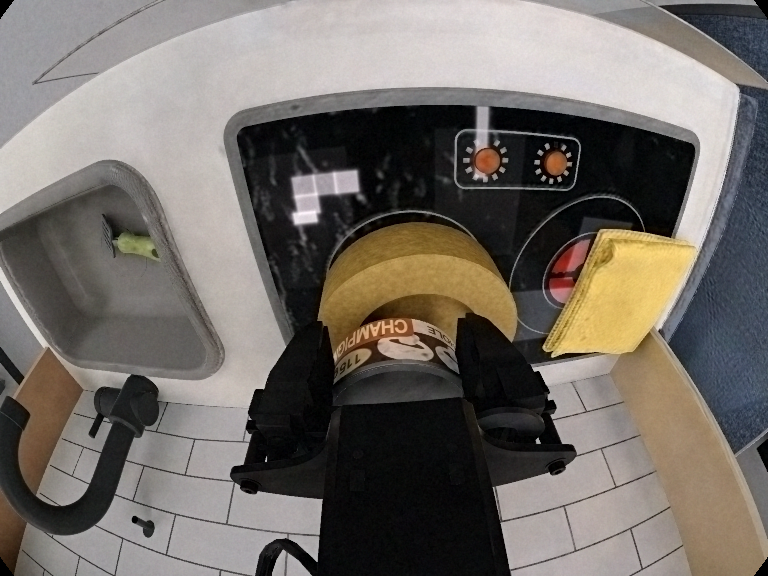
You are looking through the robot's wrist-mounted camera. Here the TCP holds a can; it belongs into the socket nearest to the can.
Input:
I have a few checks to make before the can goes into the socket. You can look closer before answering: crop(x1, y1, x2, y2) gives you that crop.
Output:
crop(290, 230, 560, 500)
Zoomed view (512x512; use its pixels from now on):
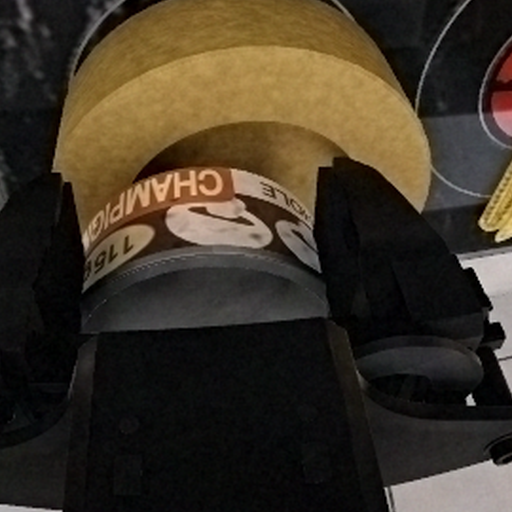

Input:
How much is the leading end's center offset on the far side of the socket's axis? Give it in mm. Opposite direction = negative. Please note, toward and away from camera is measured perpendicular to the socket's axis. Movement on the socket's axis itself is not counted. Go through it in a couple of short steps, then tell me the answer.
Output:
Leading end at [201, 264], socket at [245, 216]
Gap along the axis ≈ 11.5 mm
Pushed straight in, it lands at [198, 232]
Its miss has a component of 10.5 px further from the camera
Scale that way ≈ 2.45 px/mm
Offset = 10.5 / 2.45 = 4.3 mm
So: 4.3

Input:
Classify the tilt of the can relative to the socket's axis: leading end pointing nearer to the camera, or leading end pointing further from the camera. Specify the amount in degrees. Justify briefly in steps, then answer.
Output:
If it were straight, the can would be seen about 51° from end-on
It's seen about 44° from end-on
Its back end leans 51 - 44 = 7° nearer to the camera, so its leading end points further from the camera
So: 7 deg further
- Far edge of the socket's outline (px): [250, 286]
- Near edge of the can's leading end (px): [186, 167]
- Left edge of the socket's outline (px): [125, 229]
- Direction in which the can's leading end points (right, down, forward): [-0.02, -0.50, 0.87]
